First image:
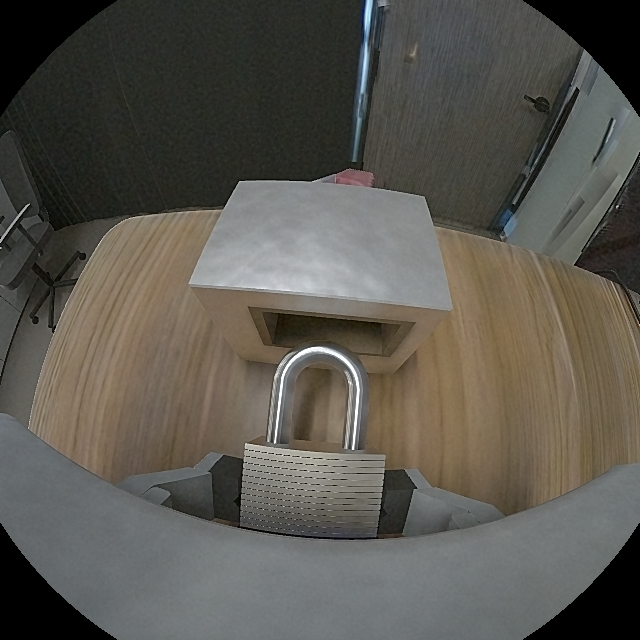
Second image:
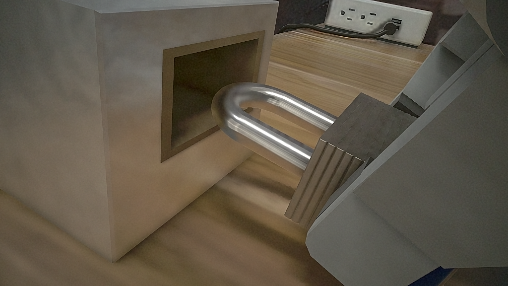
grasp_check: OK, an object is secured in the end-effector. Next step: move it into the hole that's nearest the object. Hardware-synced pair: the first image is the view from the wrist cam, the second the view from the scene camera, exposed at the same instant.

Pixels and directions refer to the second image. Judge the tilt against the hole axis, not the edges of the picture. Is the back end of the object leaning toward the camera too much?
No
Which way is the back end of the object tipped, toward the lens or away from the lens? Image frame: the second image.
Away from the lens
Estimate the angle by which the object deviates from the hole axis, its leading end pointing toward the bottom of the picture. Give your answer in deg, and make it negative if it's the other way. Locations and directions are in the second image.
-8
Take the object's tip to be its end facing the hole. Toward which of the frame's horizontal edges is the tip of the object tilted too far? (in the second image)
Toward the top edge
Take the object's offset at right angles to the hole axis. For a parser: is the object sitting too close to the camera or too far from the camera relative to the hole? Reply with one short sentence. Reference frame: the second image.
It is too close to the camera.
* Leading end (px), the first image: [324, 340]
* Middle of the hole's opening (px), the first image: [329, 335]
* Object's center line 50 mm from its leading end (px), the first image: [312, 484]
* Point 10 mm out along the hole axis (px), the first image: [327, 362]
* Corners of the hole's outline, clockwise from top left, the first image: [261, 311], [401, 324], [381, 354], [272, 344]
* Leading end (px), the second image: [221, 92]
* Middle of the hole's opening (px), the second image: [219, 88]
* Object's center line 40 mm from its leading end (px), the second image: [338, 153]
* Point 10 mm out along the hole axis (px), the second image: [246, 97]
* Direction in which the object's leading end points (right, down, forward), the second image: [-0.84, -0.47, 0.28]
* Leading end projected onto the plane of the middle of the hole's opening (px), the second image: [216, 90]
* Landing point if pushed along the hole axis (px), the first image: [324, 335]
